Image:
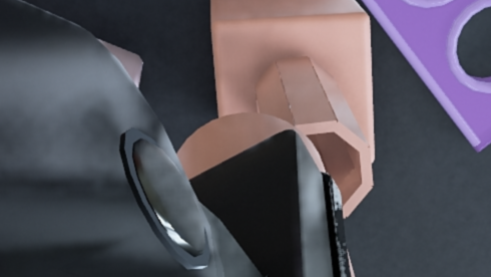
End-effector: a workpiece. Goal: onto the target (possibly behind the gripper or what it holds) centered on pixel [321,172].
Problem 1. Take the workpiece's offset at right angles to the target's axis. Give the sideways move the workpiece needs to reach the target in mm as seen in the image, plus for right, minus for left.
+9 mm
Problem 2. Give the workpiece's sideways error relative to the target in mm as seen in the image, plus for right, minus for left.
-9 mm
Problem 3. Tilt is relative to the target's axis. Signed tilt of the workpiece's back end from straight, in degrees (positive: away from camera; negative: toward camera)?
+6°
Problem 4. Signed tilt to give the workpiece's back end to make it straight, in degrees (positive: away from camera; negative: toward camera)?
-6°
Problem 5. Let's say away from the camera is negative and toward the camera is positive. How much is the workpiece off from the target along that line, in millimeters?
+4 mm
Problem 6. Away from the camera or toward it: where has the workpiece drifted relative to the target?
Toward it
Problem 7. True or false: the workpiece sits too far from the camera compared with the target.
False
